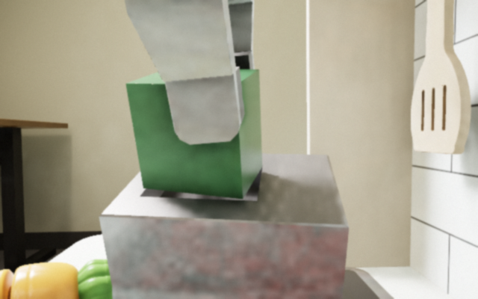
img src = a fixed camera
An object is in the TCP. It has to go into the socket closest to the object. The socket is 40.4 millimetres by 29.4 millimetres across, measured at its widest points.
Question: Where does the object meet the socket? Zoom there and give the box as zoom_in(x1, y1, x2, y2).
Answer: zoom_in(100, 39, 360, 299)
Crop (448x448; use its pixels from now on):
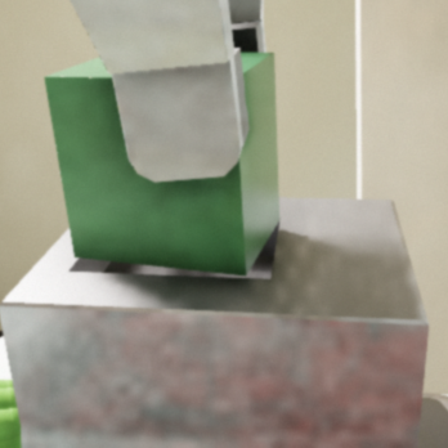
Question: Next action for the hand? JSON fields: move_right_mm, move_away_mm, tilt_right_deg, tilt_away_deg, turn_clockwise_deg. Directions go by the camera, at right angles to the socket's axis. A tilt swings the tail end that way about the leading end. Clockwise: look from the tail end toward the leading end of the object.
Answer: {"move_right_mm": 0.2, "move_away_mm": -0.2, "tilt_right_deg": 2, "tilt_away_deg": 1, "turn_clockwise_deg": -10}
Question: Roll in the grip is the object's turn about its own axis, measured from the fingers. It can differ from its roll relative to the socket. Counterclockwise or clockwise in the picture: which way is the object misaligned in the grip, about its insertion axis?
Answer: clockwise
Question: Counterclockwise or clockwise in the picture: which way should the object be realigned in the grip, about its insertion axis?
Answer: counterclockwise
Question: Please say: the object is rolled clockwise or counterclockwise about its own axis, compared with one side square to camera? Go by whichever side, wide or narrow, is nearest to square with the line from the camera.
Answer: Clockwise
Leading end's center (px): (181, 237)
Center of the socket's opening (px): (182, 242)
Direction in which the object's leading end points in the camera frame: [0.05, 0.93, 0.37]
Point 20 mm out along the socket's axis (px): (177, 154)
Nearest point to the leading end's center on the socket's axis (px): (182, 238)
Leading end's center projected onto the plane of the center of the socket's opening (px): (181, 242)
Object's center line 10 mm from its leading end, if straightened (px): (178, 194)
